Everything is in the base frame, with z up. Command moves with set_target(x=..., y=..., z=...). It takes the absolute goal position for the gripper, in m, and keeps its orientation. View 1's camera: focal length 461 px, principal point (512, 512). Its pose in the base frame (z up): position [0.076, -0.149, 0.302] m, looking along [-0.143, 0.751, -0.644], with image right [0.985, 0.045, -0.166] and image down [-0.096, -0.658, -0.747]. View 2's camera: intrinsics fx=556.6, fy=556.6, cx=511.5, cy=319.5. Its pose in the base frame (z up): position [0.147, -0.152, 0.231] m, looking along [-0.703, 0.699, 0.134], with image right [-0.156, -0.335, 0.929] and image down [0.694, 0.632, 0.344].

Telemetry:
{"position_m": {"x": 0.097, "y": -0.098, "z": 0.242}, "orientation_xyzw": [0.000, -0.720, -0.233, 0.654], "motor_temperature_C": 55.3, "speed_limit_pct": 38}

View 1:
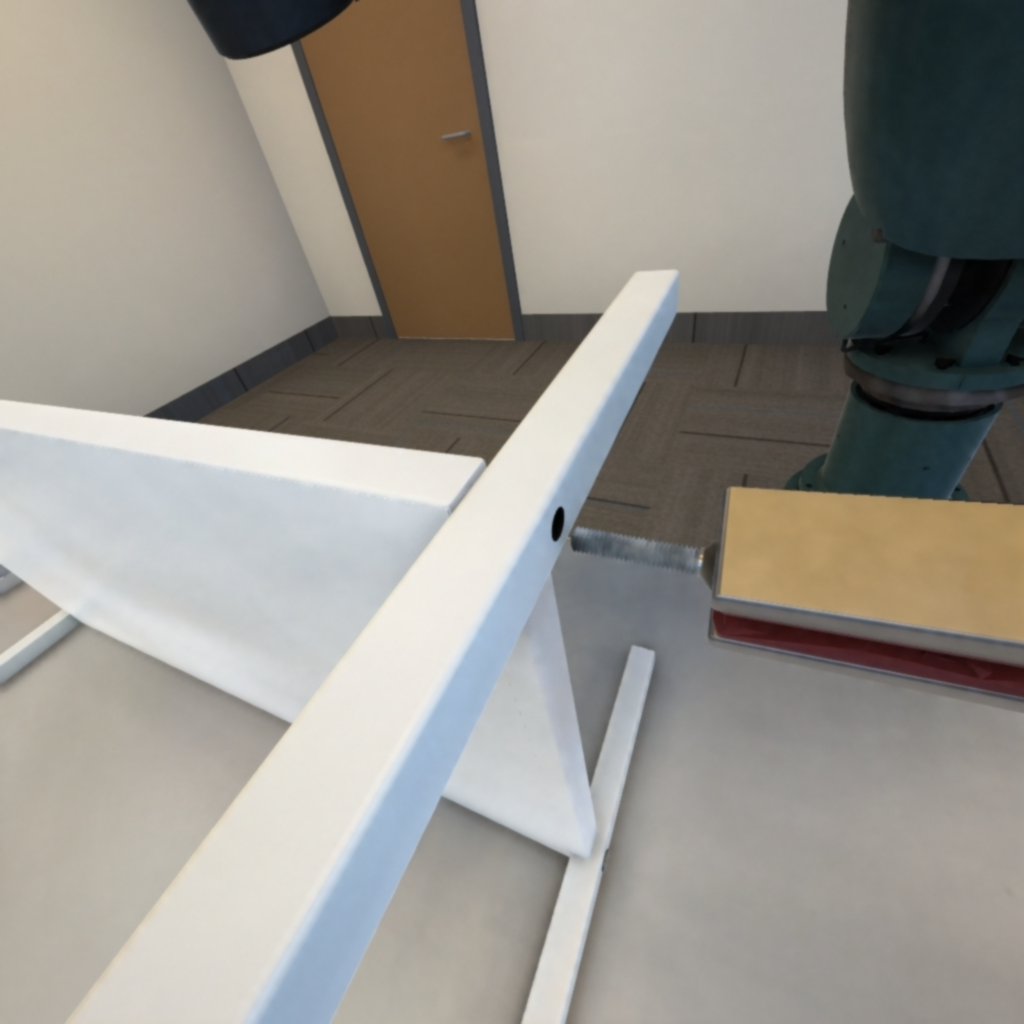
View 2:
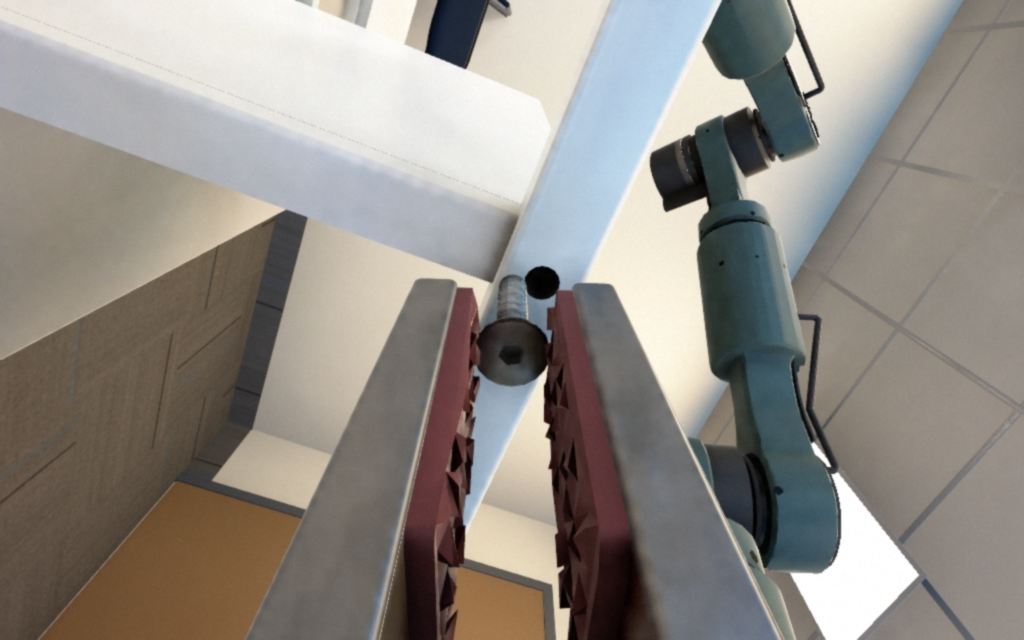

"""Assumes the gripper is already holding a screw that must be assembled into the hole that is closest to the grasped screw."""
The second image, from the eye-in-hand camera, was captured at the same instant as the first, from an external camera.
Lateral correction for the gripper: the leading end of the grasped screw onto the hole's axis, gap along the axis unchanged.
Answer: set_target(x=0.096, y=-0.100, z=0.247)
